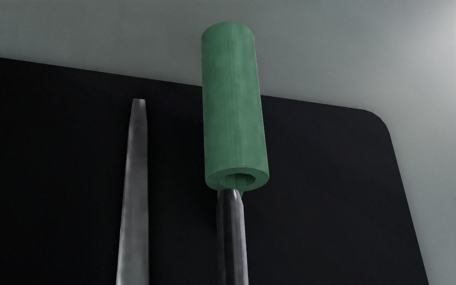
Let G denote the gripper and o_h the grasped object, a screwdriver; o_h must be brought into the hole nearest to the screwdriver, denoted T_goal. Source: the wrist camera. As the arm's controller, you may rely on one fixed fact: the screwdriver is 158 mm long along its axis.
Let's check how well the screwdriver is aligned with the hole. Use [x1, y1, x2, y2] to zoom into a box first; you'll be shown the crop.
[160, 140, 290, 270]
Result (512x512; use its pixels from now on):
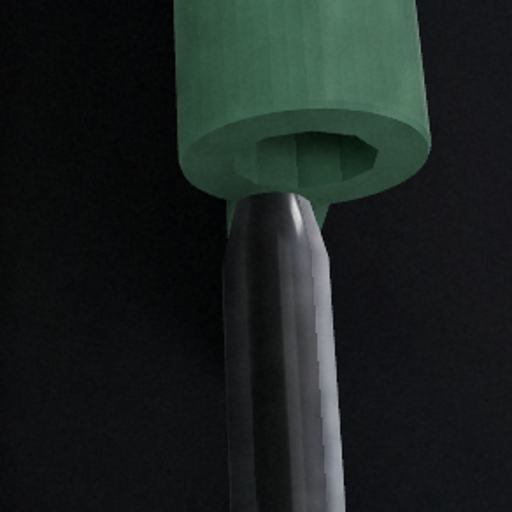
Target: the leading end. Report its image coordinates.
(271, 206)
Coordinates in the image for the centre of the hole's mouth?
(305, 160)
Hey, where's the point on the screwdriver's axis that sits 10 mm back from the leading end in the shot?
(278, 330)
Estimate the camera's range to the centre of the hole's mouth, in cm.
13.1 cm
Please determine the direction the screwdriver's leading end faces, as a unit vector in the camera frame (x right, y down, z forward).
[-0.05, -0.88, 0.47]
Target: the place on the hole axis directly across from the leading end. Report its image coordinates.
(308, 212)
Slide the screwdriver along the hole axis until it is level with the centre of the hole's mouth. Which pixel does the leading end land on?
(268, 153)
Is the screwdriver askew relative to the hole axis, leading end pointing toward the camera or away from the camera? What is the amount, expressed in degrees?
0.0 deg
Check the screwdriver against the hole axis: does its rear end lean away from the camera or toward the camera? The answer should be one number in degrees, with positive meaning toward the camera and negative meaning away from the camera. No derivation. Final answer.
0.0
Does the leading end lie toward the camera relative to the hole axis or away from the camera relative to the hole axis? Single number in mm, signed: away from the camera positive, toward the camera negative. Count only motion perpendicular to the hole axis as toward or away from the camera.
-2.0
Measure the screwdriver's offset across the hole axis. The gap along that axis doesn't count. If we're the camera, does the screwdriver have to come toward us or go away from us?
away from us
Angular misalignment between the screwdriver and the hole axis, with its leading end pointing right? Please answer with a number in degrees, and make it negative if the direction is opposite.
0.5
